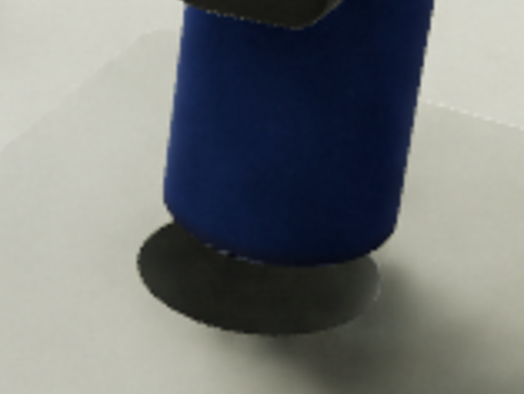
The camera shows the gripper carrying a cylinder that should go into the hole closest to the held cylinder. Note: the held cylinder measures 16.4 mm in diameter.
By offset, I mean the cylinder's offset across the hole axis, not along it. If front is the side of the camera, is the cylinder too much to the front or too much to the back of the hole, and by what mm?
Too much to the back, 1.4 mm.

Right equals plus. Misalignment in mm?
1.0 mm

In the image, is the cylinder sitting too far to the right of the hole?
Yes

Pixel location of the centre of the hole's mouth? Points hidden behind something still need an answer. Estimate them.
(258, 268)

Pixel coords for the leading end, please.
(279, 209)

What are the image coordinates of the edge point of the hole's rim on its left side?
(138, 256)

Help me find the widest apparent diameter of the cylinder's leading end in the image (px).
237

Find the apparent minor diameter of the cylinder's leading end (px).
119

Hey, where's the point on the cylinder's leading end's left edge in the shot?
(161, 193)

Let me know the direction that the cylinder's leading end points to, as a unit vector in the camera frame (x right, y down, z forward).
[-0.08, 0.85, 0.51]

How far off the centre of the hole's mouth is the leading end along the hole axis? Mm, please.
4.2 mm

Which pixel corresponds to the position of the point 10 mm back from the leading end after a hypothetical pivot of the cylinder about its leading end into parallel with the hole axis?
(292, 81)

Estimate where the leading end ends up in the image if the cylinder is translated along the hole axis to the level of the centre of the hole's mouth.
(273, 260)
